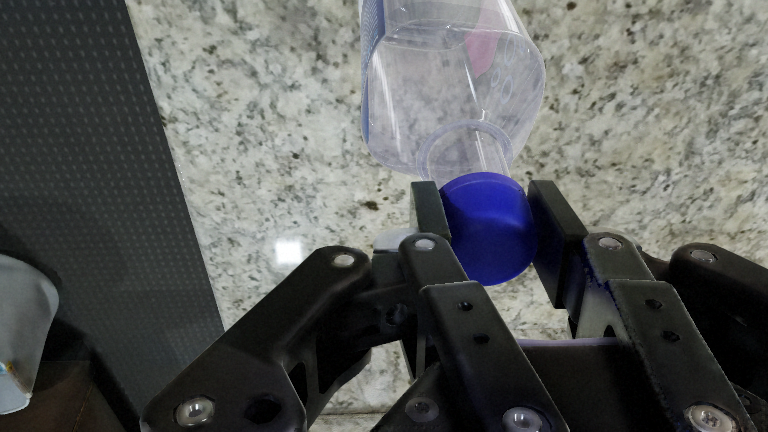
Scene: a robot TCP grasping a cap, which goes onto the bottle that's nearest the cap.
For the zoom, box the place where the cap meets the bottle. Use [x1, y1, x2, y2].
[390, 140, 540, 290]
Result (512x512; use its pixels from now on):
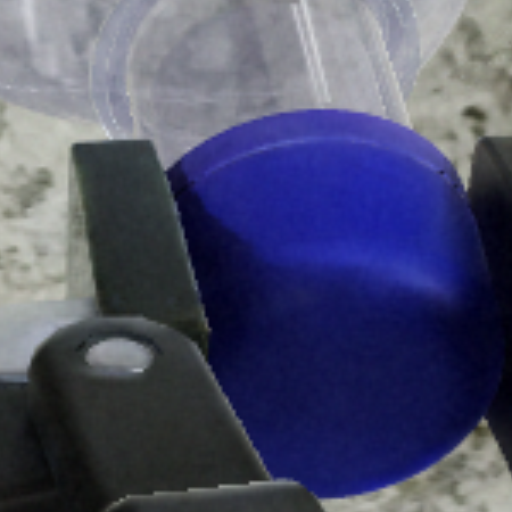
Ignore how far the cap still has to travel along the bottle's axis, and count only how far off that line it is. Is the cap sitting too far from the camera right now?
Yes
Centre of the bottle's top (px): [288, 212]
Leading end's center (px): [297, 240]
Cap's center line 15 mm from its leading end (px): [324, 360]
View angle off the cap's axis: 43.7 deg
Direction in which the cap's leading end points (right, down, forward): [-0.03, -0.68, 0.73]
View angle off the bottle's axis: 43.0 deg
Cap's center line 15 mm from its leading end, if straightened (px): [326, 359]
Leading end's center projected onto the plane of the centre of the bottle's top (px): [294, 226]
